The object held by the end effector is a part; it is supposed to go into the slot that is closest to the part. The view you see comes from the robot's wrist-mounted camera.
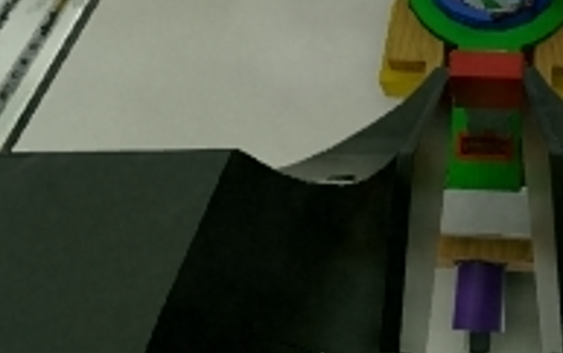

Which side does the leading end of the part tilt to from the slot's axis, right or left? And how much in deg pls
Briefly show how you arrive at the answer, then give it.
Leading end at [489, 135]
50 mm back along its center line: [486, 66]
If it were straight, that would be at [490, 74]
The difference has a component of 3.6 px left
At about 3.4 px/mm, that's 3.6 / 3.4 = 1.1 mm
Its top leans asin(1.1 / 50) = 1° that way, so its leading end points right
Final answer: 1° right
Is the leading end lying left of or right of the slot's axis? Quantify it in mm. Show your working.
Leading end at [489, 135], slot at [485, 146]
Gap along the axis ≈ 6.1 mm
Pushed straight in, it lands at [489, 140]
Its miss has a component of 4.9 px right
Scale that way ≈ 2.54 px/mm
Offset = 4.9 / 2.54 = 1.9 mm
Final answer: 1.9 mm right
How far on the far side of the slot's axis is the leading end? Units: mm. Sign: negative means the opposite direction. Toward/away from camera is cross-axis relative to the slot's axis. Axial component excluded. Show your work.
Leading end at [489, 135], slot at [485, 146]
Gap along the axis ≈ 6.1 mm
Pushed straight in, it lands at [489, 140]
Its miss has a component of 5.5 px farther from the camera
Scale that way ≈ 2.44 px/mm
Offset = 5.5 / 2.44 = 2.3 mm
Final answer: +2.3
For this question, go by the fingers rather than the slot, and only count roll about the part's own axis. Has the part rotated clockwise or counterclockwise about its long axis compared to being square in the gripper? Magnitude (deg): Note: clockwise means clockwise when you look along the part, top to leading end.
1° clockwise
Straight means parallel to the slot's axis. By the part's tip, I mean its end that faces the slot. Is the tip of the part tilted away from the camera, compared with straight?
No
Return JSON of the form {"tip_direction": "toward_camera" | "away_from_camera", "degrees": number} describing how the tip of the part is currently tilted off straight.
{"tip_direction": "toward_camera", "degrees": 3}
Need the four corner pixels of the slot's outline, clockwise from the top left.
[463, 137], [507, 138], [507, 155], [462, 153]
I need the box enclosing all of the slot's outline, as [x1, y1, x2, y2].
[462, 137, 507, 155]
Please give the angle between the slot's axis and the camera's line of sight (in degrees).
19
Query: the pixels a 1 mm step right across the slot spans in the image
2.5
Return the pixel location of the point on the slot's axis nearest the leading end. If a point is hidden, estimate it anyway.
[484, 140]
